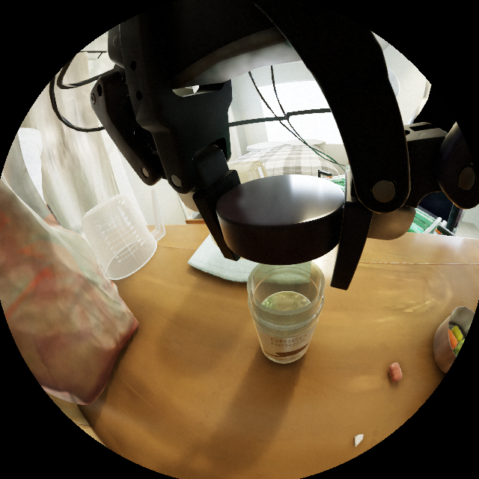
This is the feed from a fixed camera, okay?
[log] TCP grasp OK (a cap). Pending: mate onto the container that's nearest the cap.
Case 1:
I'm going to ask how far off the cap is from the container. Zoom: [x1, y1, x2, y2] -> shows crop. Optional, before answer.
[170, 120, 400, 350]
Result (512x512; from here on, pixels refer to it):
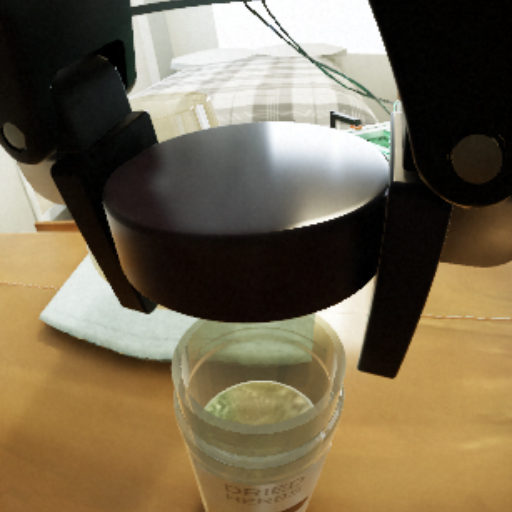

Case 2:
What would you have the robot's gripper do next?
It's lined up and straight, so guide it straight on.

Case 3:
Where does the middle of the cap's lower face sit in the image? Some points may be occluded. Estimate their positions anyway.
(252, 228)

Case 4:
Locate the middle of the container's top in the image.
(258, 356)

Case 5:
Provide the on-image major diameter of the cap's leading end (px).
267

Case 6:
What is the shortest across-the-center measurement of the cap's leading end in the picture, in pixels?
149

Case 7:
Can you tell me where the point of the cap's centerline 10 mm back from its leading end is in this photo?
(247, 172)

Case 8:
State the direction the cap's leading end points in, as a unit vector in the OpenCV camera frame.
[0.20, 0.80, 0.56]

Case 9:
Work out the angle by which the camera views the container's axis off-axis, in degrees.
40

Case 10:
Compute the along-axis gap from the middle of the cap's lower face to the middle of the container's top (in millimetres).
32.1

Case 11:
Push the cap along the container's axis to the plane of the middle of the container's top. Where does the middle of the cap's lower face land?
(258, 357)

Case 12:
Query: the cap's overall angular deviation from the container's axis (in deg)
0
